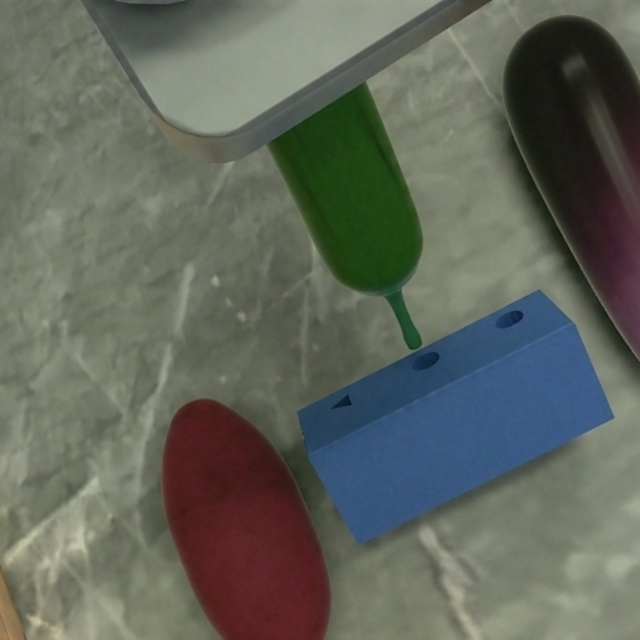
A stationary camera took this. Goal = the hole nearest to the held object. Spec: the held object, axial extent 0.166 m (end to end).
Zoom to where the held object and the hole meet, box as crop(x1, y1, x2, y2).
crop(330, 250, 490, 410)
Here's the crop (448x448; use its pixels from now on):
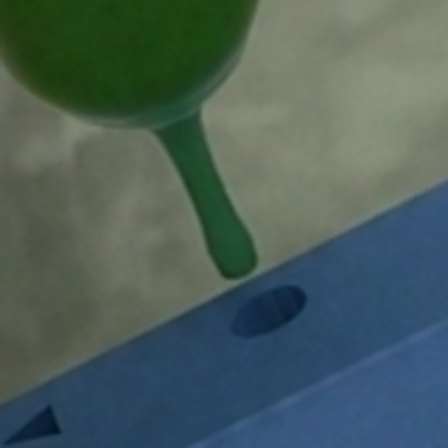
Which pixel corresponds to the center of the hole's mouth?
[268, 311]
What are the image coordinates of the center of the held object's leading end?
[239, 265]
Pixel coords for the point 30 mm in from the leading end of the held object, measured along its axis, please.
[141, 46]
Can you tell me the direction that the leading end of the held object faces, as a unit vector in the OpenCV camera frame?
[0.37, 0.71, 0.60]
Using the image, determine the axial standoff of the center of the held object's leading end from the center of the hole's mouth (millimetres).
3.7 mm
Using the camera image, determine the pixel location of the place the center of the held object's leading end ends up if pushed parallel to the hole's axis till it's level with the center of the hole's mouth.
[253, 295]
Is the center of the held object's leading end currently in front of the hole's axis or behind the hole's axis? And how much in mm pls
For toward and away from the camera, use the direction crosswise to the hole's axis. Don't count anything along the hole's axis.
behind, 4.9 mm
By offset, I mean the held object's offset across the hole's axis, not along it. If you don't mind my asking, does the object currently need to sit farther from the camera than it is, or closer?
closer
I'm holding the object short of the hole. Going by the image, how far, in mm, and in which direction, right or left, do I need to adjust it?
0.7 mm, right
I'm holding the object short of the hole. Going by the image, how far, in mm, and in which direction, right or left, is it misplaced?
0.7 mm, left
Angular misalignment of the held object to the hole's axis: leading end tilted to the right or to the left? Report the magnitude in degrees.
left, 2 degrees
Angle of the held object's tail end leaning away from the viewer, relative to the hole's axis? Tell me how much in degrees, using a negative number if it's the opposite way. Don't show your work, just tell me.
-15
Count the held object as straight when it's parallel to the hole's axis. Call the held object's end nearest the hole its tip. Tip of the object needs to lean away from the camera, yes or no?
No
